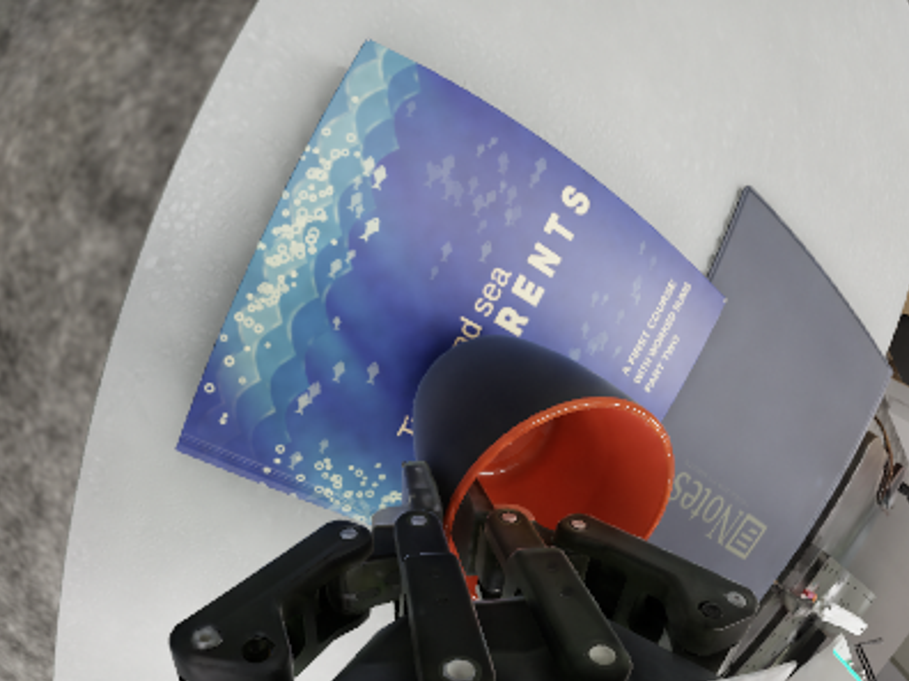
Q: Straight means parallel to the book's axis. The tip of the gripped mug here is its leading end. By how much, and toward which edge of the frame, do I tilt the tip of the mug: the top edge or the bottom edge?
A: 6° toward the bottom edge

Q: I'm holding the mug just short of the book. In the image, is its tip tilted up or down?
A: Up

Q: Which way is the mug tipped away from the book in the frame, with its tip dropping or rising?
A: rising

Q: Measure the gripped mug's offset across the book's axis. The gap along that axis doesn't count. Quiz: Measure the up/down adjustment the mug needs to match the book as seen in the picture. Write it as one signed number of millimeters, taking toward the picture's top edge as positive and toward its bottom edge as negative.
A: +19.9 mm

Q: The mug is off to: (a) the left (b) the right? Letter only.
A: a

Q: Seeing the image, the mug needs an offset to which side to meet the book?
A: The right
